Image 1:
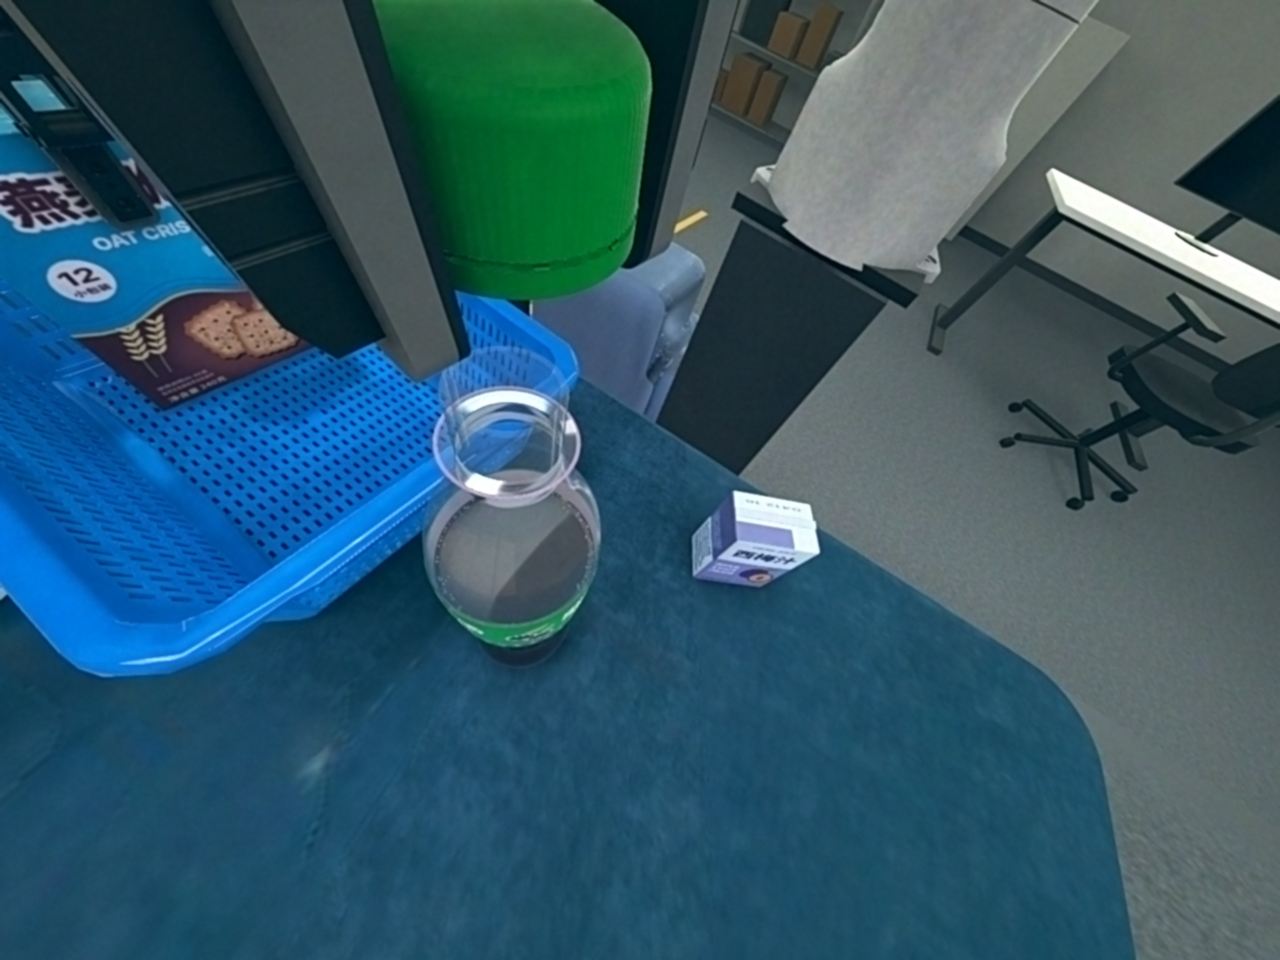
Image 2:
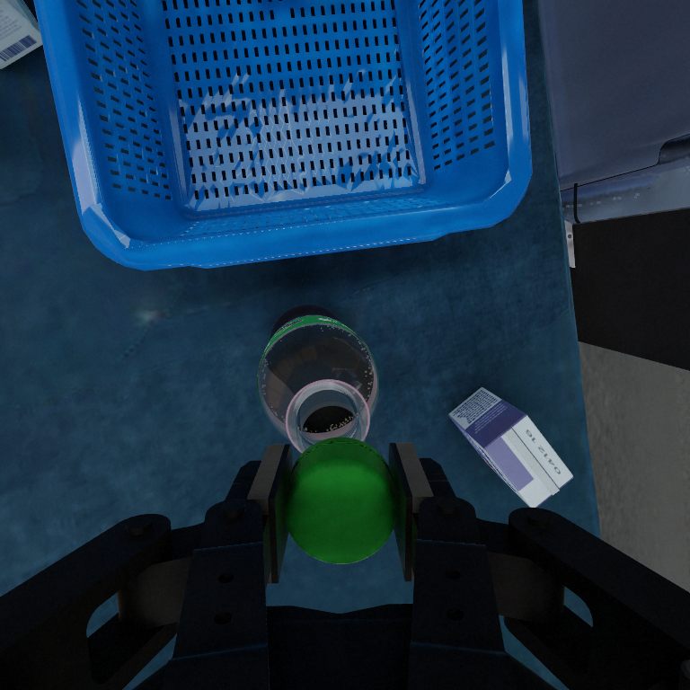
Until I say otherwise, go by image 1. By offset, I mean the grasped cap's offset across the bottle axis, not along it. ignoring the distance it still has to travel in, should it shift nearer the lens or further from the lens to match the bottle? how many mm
further from the lens, 3.3 mm
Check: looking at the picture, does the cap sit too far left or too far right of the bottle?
Too far right
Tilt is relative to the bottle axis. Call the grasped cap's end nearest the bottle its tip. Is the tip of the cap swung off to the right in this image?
Yes.
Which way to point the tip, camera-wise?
Toward the camera.
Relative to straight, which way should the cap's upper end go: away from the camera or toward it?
Its upper end should go away from the camera.
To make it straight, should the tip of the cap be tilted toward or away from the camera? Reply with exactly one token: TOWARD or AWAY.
TOWARD
